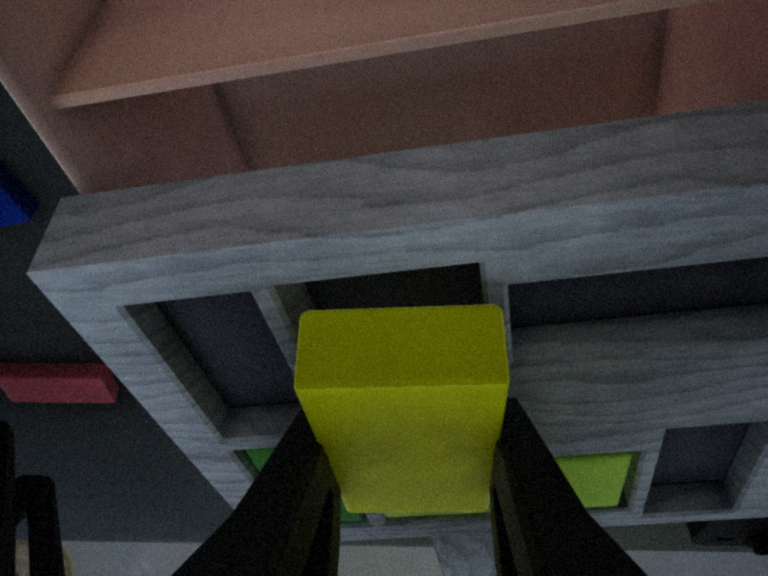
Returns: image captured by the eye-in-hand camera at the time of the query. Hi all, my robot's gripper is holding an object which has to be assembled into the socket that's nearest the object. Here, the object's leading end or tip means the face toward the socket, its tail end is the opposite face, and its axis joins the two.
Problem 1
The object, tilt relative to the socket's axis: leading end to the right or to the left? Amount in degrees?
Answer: 0 degrees
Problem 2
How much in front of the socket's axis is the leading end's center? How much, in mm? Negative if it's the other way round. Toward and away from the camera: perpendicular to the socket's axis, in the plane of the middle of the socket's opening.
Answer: 3.0
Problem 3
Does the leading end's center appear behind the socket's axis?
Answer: no
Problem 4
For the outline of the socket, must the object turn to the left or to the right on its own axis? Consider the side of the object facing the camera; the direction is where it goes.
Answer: left
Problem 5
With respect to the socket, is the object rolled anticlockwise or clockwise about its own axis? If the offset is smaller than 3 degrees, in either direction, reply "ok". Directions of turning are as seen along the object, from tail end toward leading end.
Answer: clockwise
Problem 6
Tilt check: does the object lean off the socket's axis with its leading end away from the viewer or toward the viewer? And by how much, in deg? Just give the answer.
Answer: toward, 6 degrees
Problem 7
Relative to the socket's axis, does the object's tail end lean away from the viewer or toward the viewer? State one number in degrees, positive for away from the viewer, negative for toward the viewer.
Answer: 6
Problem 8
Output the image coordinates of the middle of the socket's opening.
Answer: (405, 385)
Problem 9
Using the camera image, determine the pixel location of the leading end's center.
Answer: (409, 392)
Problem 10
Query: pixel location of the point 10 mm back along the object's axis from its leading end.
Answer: (410, 446)
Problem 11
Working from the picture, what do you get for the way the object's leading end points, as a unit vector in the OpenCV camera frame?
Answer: [0.01, -0.83, 0.55]
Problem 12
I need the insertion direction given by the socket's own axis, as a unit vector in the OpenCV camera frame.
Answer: [0.01, -0.77, 0.64]
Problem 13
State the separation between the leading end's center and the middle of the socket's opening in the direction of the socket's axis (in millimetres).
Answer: 3.3 mm
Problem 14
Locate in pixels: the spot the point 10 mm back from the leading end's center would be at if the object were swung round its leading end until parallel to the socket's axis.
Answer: (410, 444)
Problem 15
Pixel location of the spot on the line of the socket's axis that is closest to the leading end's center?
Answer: (405, 401)
